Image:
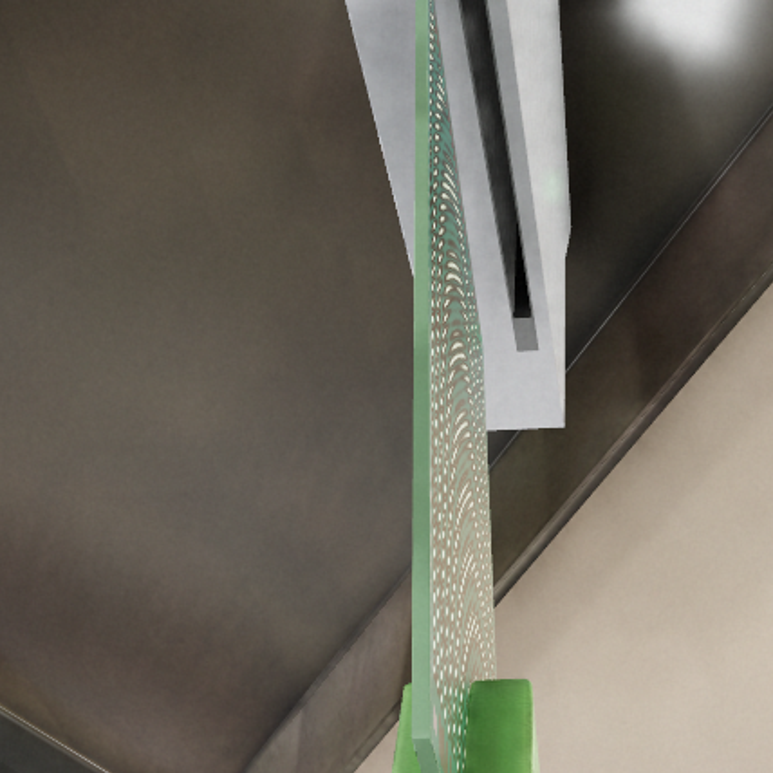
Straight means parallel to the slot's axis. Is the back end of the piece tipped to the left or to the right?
right
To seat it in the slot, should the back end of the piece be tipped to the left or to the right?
left
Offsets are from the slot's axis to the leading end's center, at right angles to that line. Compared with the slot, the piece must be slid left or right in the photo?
Right
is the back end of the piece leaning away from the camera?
no
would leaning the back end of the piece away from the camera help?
yes
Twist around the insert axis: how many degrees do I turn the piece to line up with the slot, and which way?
2°, counterclockwise
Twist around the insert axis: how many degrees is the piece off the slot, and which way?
2°, clockwise
